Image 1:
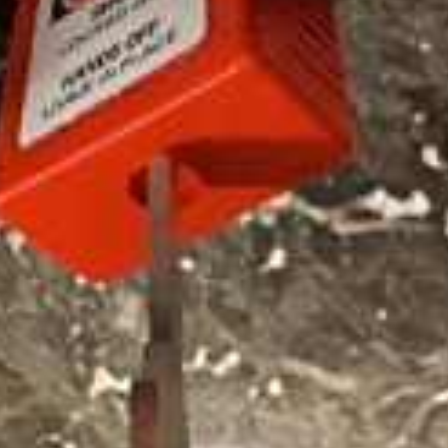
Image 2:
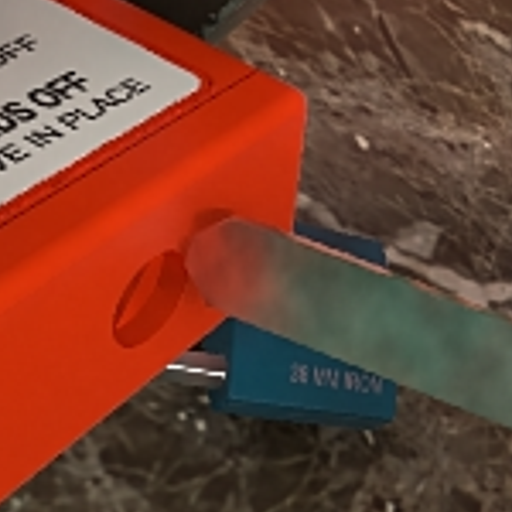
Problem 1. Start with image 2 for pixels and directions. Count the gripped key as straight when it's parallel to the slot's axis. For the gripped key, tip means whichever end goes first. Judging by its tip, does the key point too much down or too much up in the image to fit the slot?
down

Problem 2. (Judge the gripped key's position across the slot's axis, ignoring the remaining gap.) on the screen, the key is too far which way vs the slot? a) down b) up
b

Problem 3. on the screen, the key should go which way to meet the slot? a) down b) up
a
